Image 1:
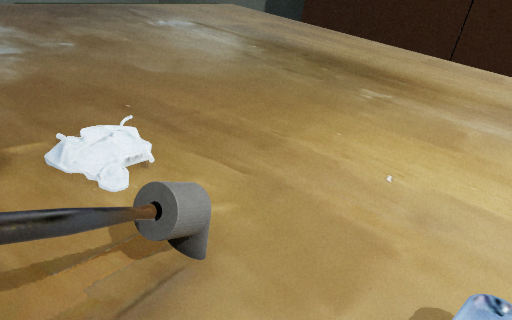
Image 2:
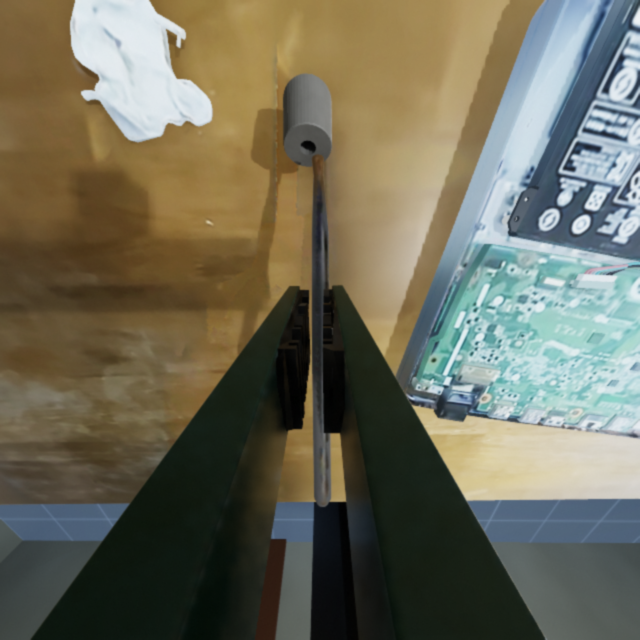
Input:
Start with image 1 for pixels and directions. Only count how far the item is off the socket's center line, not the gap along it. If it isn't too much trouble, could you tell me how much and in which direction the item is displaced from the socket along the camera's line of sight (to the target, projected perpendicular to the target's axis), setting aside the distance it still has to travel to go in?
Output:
4.8 mm toward the camera

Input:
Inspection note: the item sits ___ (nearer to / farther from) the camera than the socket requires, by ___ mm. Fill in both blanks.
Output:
Nearer to, 4.8 mm
